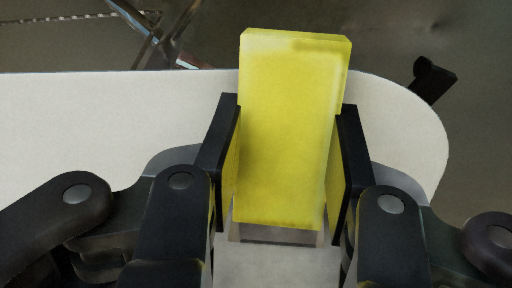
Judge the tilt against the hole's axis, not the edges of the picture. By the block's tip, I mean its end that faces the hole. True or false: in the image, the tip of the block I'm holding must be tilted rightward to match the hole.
True

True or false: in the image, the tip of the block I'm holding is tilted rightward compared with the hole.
False

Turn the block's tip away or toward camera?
away

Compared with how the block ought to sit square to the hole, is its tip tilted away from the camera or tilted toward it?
Toward it

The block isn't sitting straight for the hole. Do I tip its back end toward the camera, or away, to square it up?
Toward
